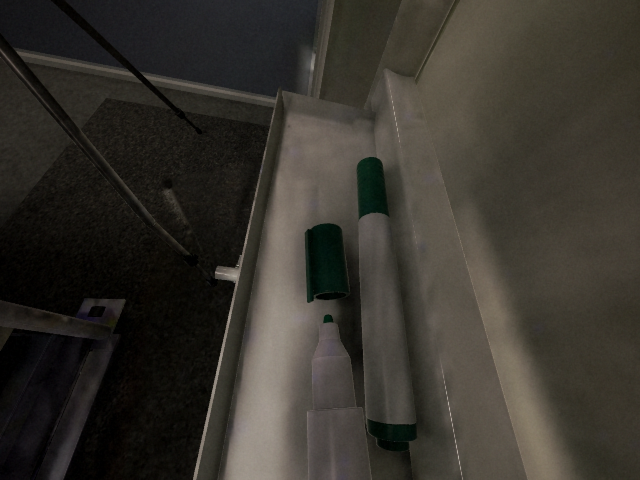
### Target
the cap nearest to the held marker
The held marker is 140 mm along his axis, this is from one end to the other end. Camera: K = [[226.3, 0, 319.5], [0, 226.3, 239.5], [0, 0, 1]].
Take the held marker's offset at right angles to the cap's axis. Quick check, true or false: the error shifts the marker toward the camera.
True
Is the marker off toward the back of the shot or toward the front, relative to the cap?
Toward the front
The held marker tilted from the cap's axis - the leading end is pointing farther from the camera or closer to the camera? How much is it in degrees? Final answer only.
11° farther
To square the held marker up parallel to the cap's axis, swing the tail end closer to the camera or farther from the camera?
Farther
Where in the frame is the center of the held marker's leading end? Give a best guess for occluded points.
[327, 314]
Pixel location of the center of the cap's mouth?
[330, 296]
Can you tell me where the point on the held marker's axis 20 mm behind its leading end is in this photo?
[332, 372]
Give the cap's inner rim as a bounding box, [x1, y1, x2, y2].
[315, 292, 346, 299]
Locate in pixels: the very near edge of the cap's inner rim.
[330, 292]
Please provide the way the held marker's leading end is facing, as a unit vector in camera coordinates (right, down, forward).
[-0.05, -0.79, 0.61]
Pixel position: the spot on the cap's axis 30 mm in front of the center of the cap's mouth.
[337, 373]
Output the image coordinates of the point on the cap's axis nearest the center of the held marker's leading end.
[332, 317]
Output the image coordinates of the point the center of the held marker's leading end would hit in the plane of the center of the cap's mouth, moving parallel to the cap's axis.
[326, 291]
